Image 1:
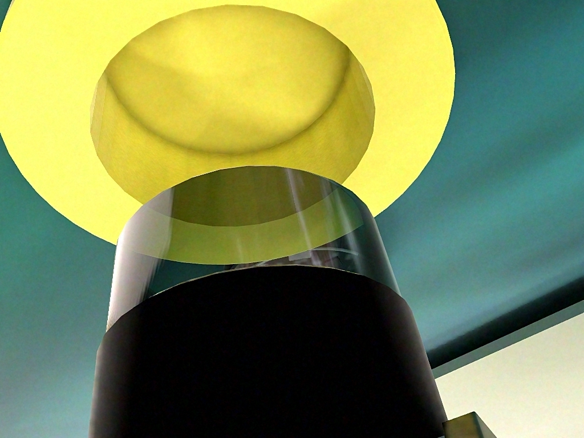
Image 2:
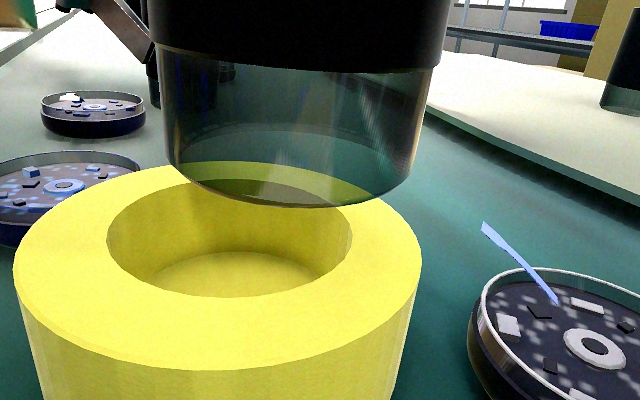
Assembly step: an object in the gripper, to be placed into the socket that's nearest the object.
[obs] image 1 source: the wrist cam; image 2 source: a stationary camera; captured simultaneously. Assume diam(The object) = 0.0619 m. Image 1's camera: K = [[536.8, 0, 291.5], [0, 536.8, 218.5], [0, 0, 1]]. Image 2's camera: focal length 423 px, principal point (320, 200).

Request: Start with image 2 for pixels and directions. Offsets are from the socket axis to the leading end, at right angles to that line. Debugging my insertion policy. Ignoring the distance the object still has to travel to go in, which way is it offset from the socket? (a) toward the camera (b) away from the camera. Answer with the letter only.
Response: a

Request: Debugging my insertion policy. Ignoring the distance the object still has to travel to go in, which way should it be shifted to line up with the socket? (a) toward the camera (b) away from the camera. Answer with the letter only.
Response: b

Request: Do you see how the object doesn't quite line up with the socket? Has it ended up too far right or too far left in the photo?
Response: It's ended up too far right.
